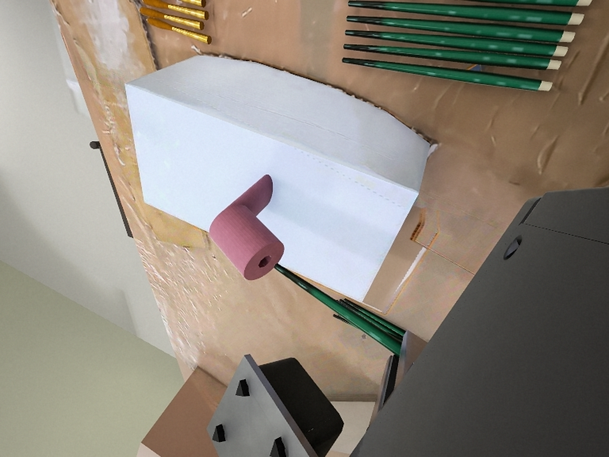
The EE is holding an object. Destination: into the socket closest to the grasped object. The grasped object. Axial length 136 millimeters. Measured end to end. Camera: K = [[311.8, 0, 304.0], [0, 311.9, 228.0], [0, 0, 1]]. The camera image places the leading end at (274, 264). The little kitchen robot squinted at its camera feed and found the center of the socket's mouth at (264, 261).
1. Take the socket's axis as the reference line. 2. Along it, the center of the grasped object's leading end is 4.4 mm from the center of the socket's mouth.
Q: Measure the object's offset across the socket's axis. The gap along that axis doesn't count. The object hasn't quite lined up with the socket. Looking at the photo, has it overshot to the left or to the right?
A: It has overshot to the right.
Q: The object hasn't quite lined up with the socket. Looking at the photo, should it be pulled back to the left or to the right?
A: It should be pulled back to the left.
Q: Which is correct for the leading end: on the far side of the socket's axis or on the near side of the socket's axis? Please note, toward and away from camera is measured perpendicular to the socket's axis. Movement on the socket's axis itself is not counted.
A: Far side
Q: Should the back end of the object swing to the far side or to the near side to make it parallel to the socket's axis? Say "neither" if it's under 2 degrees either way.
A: Near side
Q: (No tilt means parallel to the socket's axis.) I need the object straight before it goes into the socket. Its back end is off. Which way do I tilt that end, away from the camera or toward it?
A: Toward the camera.
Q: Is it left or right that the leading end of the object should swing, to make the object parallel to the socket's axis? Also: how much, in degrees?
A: Right, 12 degrees
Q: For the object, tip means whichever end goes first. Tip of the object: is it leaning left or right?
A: Left.
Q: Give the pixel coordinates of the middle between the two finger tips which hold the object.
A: (420, 362)
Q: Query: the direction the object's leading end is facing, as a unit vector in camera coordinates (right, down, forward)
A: [-0.82, -0.49, 0.30]
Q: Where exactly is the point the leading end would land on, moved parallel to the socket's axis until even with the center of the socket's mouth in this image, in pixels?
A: (269, 259)
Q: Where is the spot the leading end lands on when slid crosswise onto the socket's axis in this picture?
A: (269, 266)
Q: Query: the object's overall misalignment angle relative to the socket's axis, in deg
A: 14 degrees
